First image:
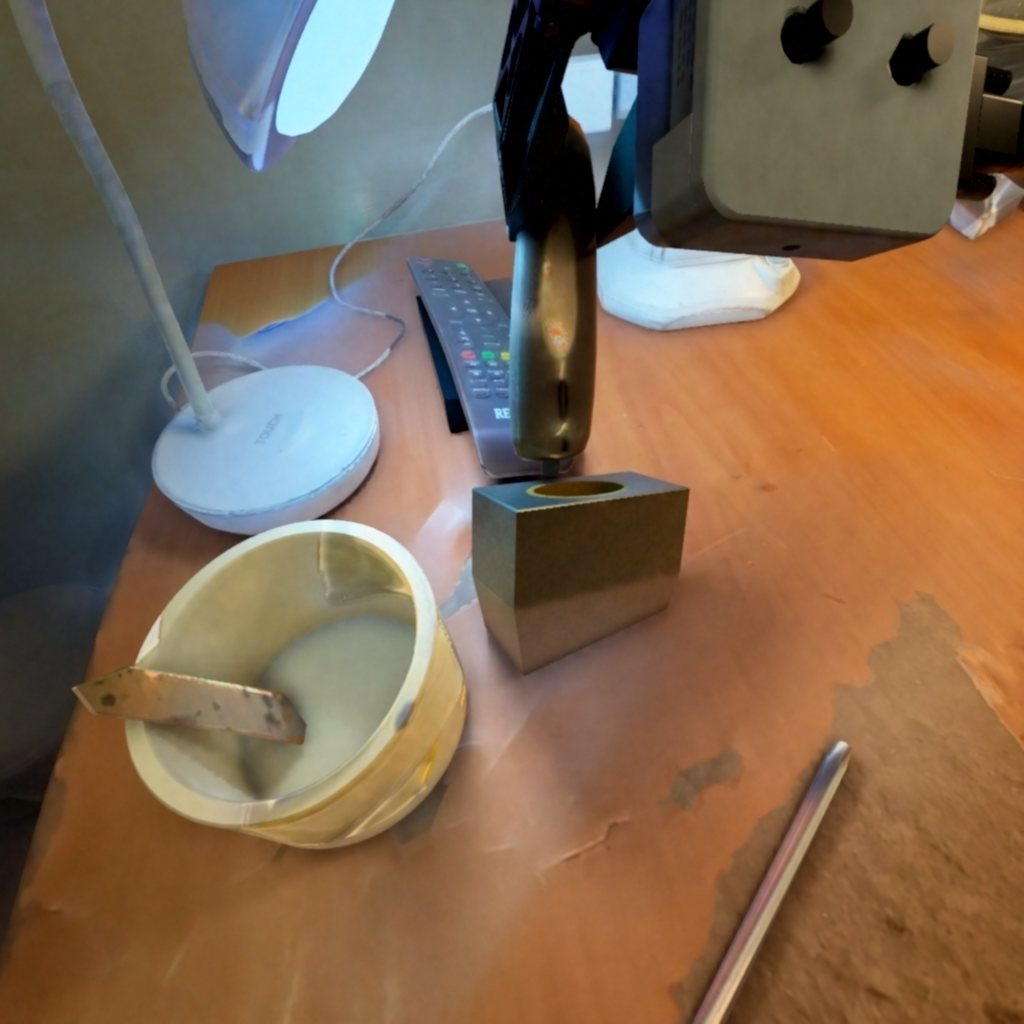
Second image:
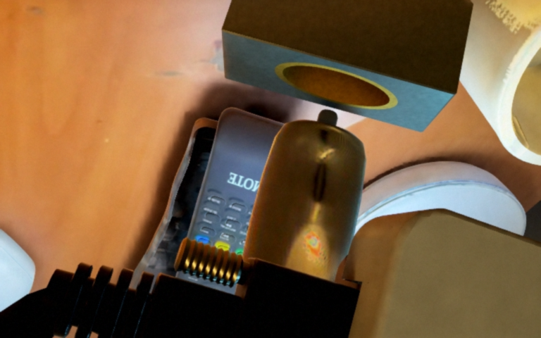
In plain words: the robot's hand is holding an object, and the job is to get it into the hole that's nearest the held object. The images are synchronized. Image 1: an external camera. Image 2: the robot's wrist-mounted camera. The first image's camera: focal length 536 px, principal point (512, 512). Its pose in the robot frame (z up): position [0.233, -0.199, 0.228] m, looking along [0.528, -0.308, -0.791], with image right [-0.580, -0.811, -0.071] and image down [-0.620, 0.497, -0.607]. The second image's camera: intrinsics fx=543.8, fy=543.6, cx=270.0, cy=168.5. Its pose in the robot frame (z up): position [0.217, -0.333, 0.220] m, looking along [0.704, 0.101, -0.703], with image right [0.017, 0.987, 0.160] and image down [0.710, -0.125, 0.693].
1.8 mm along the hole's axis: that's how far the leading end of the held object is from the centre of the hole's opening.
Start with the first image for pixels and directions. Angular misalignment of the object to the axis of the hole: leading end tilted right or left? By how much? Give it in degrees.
Right, 1°

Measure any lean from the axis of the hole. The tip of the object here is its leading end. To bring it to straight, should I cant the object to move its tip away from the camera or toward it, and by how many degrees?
Tip toward the camera, 2°

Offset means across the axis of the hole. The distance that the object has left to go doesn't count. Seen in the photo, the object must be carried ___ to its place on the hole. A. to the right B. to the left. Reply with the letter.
A

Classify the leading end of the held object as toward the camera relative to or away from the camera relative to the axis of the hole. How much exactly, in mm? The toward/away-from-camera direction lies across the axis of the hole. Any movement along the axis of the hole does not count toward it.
Away, 14.9 mm

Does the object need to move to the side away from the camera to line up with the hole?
No
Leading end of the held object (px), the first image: (550, 474)
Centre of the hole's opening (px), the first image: (579, 488)
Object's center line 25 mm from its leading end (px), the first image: (552, 412)
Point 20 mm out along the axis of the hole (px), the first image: (582, 435)
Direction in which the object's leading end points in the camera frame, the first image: [-0.01, 0.95, 0.31]
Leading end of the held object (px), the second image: (328, 113)
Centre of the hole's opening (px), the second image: (335, 86)
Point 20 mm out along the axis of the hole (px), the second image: (322, 138)
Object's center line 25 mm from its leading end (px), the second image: (314, 173)
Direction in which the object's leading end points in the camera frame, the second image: [0.24, -0.92, 0.31]
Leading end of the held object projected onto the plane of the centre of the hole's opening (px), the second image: (329, 109)
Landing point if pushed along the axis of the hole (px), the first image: (550, 478)

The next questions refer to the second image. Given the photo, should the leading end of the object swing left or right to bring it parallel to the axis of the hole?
Right

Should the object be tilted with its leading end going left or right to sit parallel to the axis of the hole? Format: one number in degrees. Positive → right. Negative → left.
2
